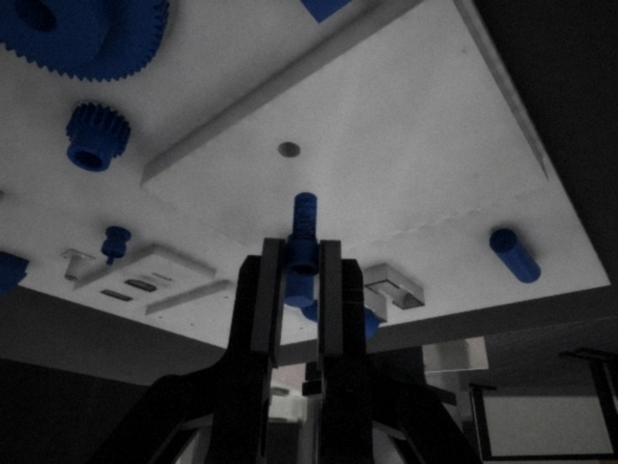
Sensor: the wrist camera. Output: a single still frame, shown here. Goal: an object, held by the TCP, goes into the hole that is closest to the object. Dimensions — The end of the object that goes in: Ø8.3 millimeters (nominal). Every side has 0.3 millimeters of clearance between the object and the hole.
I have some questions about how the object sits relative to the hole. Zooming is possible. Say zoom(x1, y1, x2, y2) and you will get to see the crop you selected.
zoom(220, 90, 400, 270)
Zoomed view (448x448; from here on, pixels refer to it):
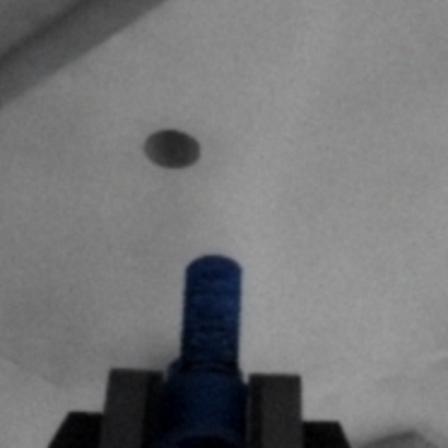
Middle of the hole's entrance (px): (171, 150)
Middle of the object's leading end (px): (213, 269)
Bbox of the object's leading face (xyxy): [185, 253, 242, 285]
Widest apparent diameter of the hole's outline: 56 px
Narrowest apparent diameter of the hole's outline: 37 px
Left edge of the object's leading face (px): (185, 267)
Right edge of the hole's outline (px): (200, 152)
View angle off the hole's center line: 49°
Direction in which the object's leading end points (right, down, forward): [0.05, -0.87, 0.50]

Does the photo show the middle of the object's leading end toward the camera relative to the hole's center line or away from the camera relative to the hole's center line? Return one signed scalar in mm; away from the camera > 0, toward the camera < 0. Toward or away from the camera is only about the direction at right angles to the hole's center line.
-2
